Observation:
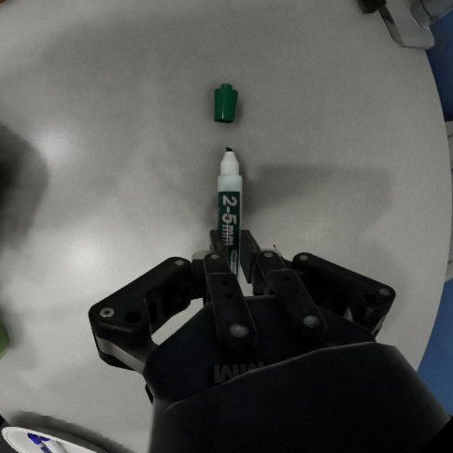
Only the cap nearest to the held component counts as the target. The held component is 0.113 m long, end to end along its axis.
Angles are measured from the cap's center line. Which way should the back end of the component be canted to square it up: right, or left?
It should be canted left.
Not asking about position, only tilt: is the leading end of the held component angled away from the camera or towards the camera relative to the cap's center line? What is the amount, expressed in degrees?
away, 10 deg
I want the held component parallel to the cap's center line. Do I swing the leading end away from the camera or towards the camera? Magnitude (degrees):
towards, 10 deg
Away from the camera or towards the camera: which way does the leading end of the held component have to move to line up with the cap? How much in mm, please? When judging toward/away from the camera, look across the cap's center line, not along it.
Can't tell exactly from this view: probably between 2.0 mm towards and 14.0 mm away. I'd look again from closer, or from another side.
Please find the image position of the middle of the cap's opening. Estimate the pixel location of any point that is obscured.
(224, 121)
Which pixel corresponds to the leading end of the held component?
(228, 146)
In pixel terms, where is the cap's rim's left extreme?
(215, 120)
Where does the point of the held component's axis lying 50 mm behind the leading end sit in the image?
(228, 216)
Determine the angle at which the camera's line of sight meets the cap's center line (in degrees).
78 deg
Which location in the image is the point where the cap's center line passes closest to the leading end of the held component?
(222, 146)
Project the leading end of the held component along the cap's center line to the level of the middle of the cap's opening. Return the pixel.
(230, 121)
